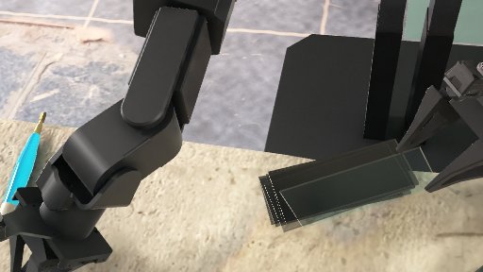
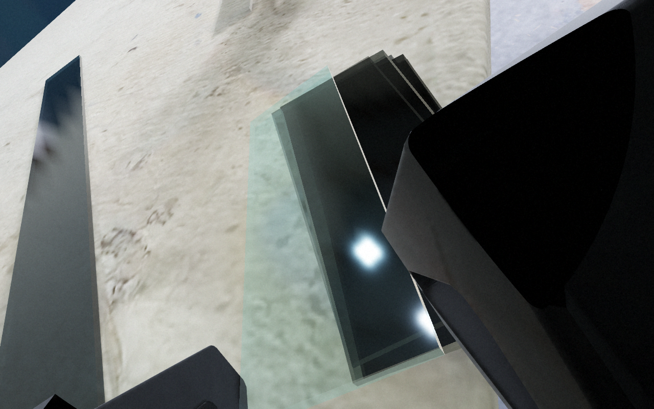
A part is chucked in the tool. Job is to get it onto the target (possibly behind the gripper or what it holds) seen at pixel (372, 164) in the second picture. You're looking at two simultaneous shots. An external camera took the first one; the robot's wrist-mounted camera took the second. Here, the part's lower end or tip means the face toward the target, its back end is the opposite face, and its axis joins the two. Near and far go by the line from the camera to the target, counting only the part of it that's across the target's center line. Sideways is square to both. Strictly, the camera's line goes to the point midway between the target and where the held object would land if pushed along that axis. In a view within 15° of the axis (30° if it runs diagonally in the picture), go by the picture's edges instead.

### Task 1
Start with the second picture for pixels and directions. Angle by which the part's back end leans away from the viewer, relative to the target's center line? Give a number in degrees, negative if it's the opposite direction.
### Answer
7
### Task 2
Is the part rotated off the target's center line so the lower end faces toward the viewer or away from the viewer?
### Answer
toward
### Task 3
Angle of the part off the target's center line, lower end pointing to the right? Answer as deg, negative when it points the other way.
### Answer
2
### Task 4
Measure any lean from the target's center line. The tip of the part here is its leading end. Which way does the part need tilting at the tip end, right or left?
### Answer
Left
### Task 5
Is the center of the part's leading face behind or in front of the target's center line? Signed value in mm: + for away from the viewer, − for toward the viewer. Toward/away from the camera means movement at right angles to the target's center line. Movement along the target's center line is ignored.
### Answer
-3
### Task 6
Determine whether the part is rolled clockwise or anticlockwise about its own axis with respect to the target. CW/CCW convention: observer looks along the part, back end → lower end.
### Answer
clockwise
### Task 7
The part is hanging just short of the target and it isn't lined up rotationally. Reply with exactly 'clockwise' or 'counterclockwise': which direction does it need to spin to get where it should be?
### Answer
counterclockwise
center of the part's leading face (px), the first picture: (357, 189)
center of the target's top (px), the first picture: (342, 178)
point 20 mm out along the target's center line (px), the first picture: (343, 168)
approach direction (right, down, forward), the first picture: [0.10, 0.59, 0.80]
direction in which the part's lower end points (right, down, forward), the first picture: [0.19, 0.52, 0.83]
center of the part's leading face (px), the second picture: (305, 181)
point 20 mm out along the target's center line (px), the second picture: (354, 128)
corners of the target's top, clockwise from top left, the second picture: (279, 107), (383, 48), (581, 291), (352, 386)
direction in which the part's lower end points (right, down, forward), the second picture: [0.48, 0.63, 0.61]
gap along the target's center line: 14 mm
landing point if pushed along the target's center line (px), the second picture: (321, 201)
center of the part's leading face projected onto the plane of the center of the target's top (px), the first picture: (356, 195)
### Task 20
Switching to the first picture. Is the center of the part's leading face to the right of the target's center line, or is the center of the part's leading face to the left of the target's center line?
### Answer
right
